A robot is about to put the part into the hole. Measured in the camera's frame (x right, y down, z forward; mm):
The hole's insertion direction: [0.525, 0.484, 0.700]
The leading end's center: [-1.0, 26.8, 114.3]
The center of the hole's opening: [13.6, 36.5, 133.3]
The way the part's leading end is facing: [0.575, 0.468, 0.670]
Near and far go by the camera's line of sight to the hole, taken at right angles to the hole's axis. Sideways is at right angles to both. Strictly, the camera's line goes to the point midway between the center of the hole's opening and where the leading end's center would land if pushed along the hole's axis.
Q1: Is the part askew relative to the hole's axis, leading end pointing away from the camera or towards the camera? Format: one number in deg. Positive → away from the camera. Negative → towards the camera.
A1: -3

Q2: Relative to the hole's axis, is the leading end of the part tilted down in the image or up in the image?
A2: Up

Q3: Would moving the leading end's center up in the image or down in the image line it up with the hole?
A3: Up
